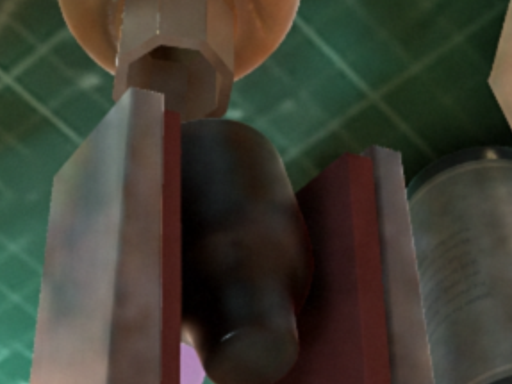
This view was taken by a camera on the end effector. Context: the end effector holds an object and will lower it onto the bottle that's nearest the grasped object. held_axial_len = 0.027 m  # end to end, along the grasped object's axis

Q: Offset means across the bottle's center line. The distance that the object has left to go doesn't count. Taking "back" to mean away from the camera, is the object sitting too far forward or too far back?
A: too far back

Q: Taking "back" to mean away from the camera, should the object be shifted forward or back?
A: forward

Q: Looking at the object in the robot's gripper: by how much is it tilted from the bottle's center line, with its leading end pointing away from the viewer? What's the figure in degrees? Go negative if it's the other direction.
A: -3

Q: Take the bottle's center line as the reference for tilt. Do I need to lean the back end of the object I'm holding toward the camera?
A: Yes.
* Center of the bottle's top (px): (172, 86)
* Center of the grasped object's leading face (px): (199, 183)
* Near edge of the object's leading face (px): (203, 115)
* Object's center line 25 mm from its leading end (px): (248, 346)
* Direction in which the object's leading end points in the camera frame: [-0.20, -0.58, 0.79]
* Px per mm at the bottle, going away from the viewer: 7.0
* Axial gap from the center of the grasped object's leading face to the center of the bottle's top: 11.6 mm
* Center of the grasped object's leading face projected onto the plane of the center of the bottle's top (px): (201, 124)
